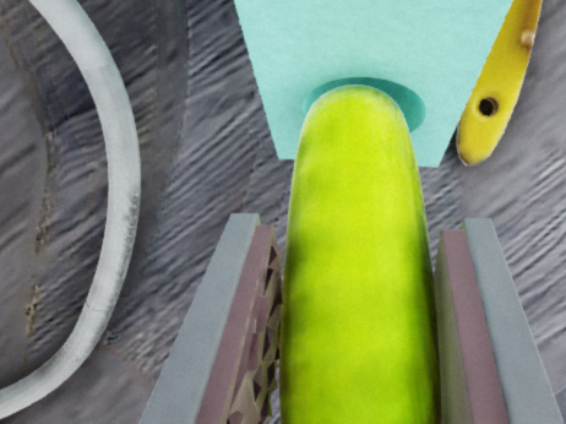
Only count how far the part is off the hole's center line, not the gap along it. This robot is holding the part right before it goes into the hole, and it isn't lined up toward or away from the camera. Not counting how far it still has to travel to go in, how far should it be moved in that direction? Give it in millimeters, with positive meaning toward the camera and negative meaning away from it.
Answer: -5.8 mm
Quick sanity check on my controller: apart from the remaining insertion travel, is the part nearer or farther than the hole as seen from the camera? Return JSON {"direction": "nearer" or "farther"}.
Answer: {"direction": "nearer"}
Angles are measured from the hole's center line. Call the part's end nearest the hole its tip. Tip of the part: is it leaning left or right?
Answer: Left.
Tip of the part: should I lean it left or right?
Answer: Right.
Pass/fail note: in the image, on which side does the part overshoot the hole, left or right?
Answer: Left
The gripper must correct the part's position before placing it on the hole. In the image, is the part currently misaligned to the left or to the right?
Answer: To the left
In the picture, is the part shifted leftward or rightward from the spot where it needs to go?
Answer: It's shifted leftward.
